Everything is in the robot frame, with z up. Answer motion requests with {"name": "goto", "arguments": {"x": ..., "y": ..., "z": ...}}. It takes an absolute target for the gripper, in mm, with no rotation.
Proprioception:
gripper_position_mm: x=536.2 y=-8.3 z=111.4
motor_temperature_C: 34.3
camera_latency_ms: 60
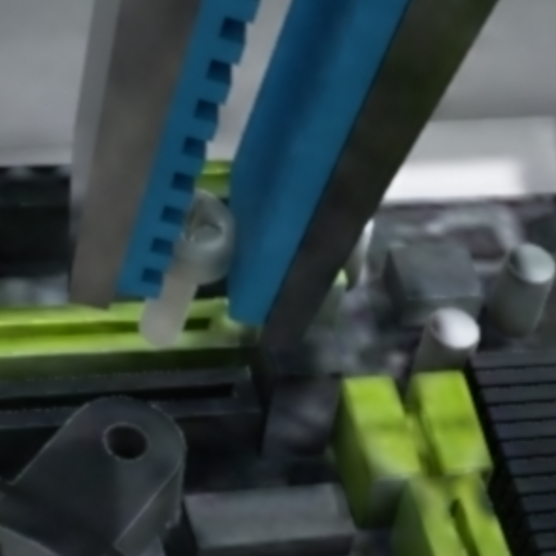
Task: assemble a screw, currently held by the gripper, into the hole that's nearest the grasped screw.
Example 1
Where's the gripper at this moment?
x=536.2 y=-8.3 z=111.4
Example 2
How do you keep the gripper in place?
{"name": "goto", "arguments": {"x": 536.2, "y": -8.3, "z": 111.4}}
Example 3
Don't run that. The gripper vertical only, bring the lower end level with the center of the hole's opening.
{"name": "goto", "arguments": {"x": 536.2, "y": -8.3, "z": 98.7}}
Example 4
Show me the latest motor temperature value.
34.3 C
